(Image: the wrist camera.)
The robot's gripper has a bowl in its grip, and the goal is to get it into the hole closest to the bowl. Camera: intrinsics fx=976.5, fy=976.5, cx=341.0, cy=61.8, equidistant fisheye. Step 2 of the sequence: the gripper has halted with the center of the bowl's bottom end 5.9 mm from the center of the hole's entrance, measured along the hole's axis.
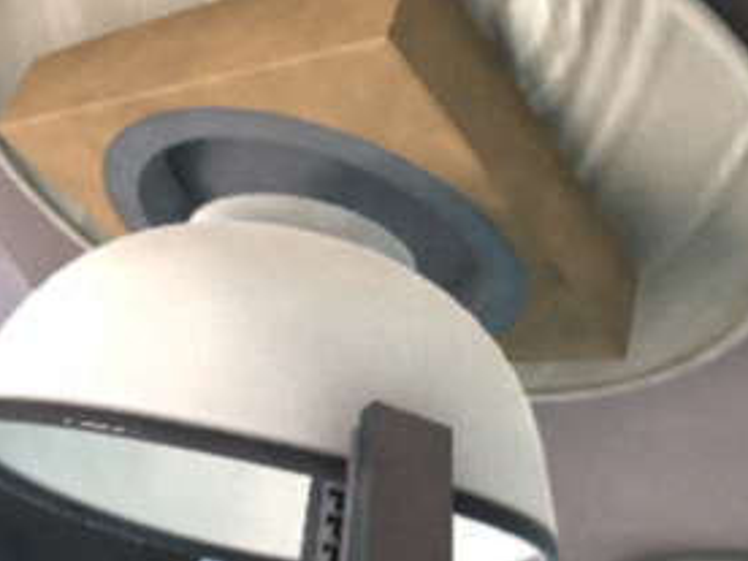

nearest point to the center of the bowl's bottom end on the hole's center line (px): (297, 274)

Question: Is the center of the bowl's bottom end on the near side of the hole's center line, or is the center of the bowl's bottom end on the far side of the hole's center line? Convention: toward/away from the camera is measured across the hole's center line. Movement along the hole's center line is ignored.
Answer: near side

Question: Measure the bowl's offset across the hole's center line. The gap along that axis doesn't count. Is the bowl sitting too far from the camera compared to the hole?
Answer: No
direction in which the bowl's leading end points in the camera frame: [0.17, -0.78, 0.61]
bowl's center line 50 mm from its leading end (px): (250, 483)

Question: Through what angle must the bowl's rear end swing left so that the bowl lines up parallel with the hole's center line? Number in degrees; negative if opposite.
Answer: +7

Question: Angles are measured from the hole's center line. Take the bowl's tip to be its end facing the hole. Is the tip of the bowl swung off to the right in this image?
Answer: No.
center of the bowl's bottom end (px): (301, 251)
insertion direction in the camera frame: [0.29, -0.73, 0.62]

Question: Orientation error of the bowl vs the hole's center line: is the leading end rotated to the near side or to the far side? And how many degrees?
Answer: near side, 1 deg
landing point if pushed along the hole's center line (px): (309, 228)
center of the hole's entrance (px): (306, 251)
